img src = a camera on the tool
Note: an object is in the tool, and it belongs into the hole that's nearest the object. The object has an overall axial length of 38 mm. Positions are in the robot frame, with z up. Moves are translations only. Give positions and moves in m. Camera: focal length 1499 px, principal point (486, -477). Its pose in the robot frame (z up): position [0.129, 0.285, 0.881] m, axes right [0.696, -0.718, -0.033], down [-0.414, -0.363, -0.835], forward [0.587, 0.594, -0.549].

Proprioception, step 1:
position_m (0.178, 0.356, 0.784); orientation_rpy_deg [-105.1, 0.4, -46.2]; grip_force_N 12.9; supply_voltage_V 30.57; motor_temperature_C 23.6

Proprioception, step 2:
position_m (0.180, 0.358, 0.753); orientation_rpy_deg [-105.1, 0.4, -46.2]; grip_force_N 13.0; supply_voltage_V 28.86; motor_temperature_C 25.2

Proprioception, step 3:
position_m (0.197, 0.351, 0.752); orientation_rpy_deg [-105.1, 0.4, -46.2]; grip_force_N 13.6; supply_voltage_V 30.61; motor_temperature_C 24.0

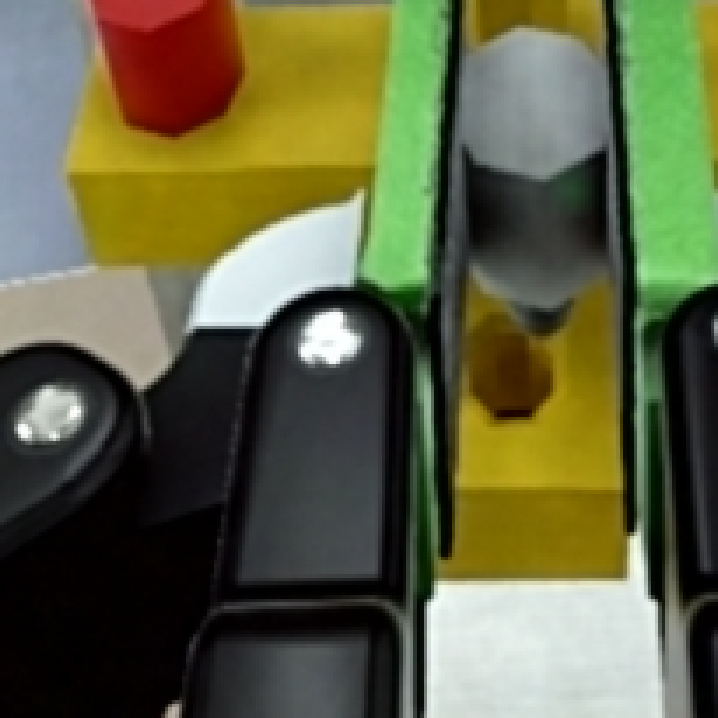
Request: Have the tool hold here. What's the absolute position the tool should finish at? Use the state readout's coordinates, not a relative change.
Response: (0.197, 0.351, 0.752)

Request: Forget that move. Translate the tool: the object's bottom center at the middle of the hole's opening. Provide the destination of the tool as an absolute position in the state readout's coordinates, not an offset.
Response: (0.193, 0.351, 0.749)
